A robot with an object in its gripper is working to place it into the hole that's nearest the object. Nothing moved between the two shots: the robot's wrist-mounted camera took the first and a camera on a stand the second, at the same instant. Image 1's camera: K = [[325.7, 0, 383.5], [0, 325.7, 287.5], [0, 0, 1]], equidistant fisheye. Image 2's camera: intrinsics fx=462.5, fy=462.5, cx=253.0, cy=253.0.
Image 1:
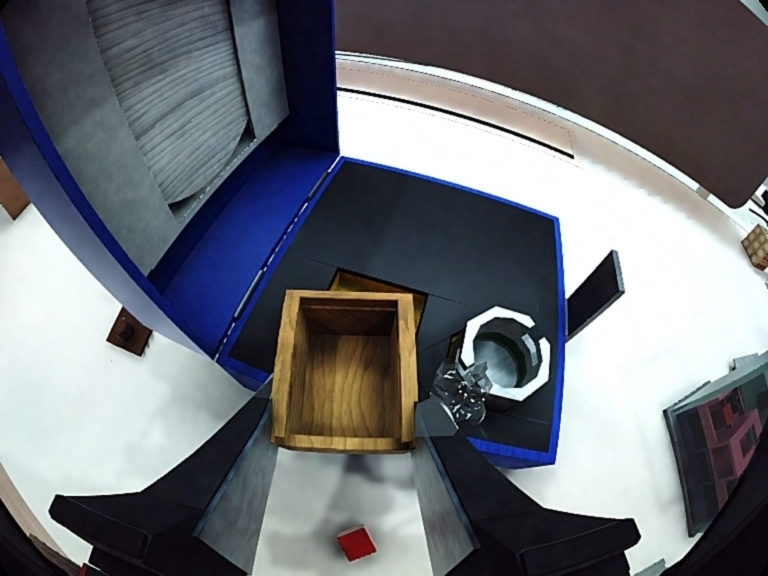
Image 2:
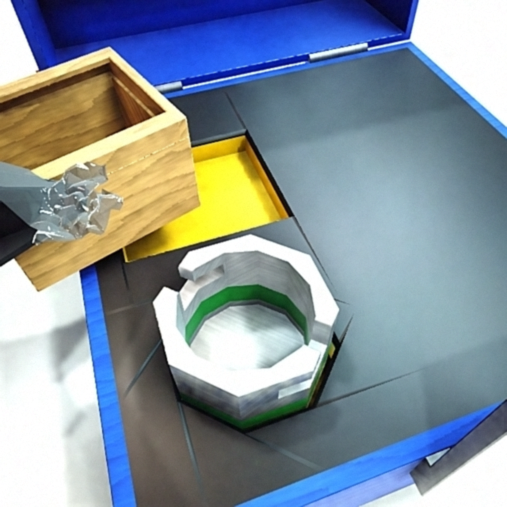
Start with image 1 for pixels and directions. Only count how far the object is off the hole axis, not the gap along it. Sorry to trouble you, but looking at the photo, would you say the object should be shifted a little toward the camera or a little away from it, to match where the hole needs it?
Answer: away
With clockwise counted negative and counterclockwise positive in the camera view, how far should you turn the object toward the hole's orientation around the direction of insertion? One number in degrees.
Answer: -17.2°
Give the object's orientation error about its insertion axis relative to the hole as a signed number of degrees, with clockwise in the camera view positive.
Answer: -17.2°
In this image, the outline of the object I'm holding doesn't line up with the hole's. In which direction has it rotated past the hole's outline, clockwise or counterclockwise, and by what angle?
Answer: Counterclockwise, 17.2°.
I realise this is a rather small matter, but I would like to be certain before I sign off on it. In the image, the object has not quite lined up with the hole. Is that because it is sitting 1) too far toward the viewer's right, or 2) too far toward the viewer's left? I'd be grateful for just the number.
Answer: 2
